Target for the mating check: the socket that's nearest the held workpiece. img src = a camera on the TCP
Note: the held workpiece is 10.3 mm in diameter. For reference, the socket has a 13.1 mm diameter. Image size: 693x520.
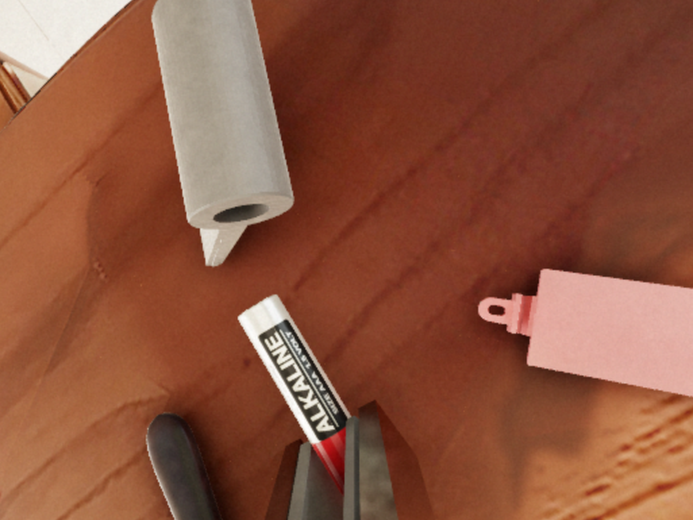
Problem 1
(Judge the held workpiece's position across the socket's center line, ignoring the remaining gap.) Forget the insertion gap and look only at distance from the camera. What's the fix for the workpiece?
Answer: Move it toward the camera.

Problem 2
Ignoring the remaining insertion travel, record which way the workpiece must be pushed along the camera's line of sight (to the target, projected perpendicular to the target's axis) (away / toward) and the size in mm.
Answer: Toward, 2.9 mm

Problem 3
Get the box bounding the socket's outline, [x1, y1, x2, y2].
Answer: [212, 203, 269, 222]

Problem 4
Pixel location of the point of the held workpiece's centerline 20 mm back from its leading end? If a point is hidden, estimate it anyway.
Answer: [303, 384]

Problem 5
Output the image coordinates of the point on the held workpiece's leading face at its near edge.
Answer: [256, 303]

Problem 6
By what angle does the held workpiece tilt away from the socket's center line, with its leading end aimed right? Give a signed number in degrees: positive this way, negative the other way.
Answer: -20

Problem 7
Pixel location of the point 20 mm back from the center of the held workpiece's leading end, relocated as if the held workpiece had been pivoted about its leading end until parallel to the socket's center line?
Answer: [274, 395]

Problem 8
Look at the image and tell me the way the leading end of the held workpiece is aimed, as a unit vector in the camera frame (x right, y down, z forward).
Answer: [-0.51, -0.85, 0.15]

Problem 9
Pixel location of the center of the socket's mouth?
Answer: [241, 213]

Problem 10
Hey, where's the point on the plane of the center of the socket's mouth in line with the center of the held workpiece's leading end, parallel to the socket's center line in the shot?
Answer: [239, 217]

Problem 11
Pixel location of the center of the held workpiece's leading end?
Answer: [256, 305]
